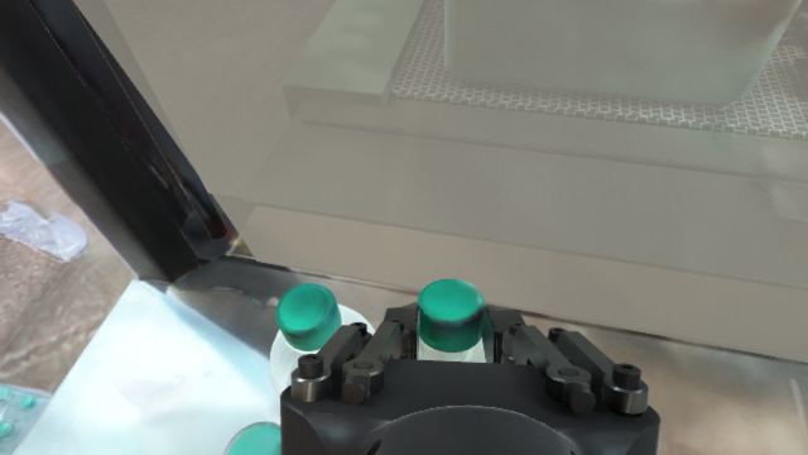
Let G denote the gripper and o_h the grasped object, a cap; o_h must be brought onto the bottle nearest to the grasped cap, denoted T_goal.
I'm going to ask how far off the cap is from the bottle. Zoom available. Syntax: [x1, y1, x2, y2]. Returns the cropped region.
[370, 250, 510, 390]
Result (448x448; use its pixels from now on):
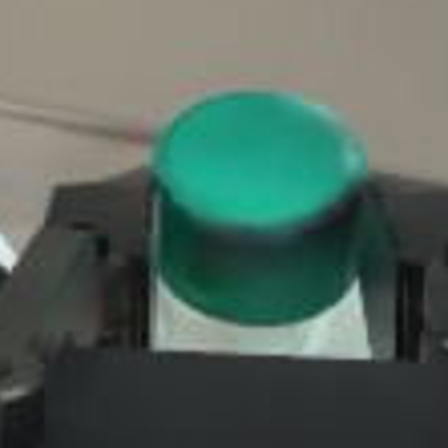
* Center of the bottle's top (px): (229, 249)
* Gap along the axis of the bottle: 6 mm
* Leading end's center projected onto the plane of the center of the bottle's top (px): (254, 265)
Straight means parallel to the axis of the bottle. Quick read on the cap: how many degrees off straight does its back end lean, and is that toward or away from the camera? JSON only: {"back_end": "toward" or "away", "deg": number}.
{"back_end": "away", "deg": 15}
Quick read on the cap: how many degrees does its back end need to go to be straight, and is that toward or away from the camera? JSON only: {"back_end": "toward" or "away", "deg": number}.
{"back_end": "toward", "deg": 15}
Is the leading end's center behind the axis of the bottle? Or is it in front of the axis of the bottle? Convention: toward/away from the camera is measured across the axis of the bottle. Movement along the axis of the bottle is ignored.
In front
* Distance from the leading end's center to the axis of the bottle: 4 mm
